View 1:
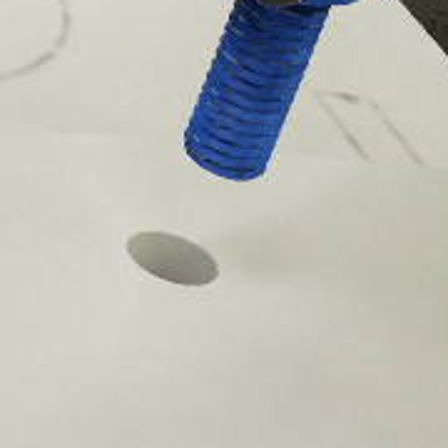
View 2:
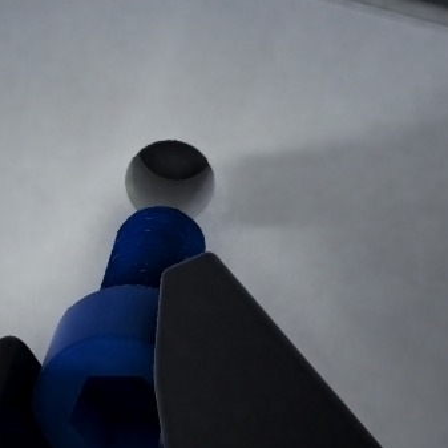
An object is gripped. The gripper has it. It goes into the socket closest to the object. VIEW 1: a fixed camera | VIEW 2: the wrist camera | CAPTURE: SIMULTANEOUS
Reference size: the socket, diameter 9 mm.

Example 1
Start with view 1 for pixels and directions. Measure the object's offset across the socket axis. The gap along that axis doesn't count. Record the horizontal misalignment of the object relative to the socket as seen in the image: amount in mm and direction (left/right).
1.1 mm right
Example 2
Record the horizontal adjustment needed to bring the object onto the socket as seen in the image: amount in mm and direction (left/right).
1.1 mm left
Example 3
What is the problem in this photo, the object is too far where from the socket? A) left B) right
B
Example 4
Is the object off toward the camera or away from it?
toward
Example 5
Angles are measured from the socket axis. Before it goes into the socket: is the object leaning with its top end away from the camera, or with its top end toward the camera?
toward
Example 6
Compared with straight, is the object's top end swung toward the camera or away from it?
The top end is swung toward the camera.
